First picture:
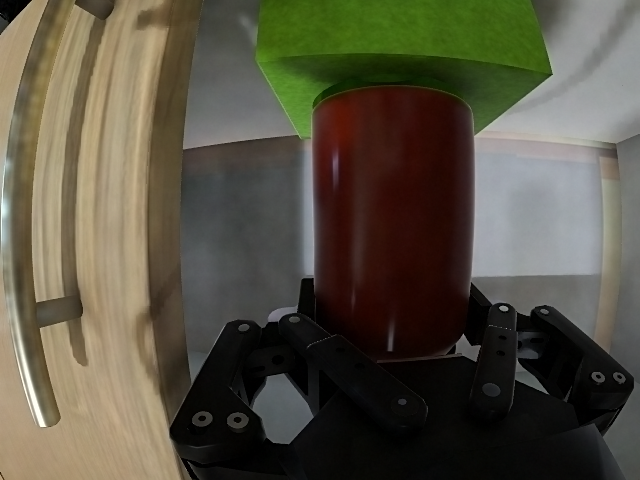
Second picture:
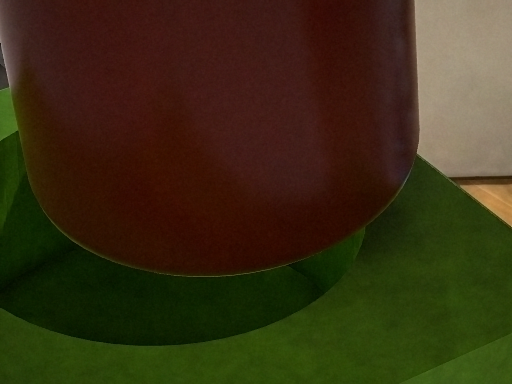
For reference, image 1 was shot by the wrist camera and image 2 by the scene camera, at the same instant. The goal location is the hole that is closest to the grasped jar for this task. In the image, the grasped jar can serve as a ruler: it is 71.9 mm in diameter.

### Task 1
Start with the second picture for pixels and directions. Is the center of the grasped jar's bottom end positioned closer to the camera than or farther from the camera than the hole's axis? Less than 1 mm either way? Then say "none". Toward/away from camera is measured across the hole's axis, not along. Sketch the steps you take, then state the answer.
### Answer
The second picture: leading end at (224, 158), hole at (156, 211)
The first picture: leading end at (391, 107), hole at (389, 108)
Let g be the gap along the axis, d the offset away from the second picture's camera, and s the offset to the right in the second picture
s ≈ 12.5 mm
In the second picture it looks 9.5 mm out along the axis: 0.81 g + 0.59 d - 0.01 s = 9.5
In the first picture it looks -0.5 mm out along the axis: 0.93 g - 0.24 d - 0.29 s = -0.5
Solving: g = 5.6 mm, d = 8.6 mm
=> farther

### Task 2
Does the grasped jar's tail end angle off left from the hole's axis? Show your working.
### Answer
Leading end at (224, 158)
30 mm back along its center line: (208, 23)
If it were straight, that would be at (225, 17)
The difference has a component of 17.3 px left
At about 5.72 px/mm, that's 17.3 / 5.72 = 3.0 mm
Its tail end leans asin(3.0 / 30) = 6° that way, so its leading end points right
=> yes

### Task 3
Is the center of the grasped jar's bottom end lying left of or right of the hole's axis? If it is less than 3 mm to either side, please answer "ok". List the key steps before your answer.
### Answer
Leading end at (224, 158), hole at (156, 211)
Gap along the axis ≈ 5.6 mm
Pushed straight in, it lands at (224, 183)
Its miss has a component of 67.8 px right
Scale that way ≈ 5.44 px/mm
Offset = 67.8 / 5.44 = 12.5 mm
=> right

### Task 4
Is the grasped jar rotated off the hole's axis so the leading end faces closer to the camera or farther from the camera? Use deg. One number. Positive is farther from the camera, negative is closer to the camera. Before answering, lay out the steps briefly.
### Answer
Leading end at (224, 158)
30 mm back along its center line: (208, 23)
If it were straight, that would be at (225, 17)
The difference has a component of 5.4 px closer to the camera
At about 2.9 px/mm, that's 5.4 / 2.9 = 1.9 mm
Its tail end leans asin(1.9 / 30) = 4° that way, so its leading end points farther from the camera
=> 4
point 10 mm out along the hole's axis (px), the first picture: (390, 127)
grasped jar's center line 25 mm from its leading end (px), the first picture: (393, 162)
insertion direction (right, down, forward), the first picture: [0.00, -1.00, -0.03]
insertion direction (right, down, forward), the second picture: [-0.01, 0.82, 0.58]
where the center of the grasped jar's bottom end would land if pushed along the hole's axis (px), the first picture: (391, 96)

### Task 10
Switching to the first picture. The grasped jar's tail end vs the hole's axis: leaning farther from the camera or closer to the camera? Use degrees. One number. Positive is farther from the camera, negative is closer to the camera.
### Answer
7

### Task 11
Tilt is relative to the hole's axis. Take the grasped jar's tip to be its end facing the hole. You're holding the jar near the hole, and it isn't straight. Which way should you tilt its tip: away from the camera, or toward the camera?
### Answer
away

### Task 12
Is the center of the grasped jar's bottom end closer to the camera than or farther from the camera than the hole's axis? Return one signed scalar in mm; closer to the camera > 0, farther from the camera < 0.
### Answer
15.2

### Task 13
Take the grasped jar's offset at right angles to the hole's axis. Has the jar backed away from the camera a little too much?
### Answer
No
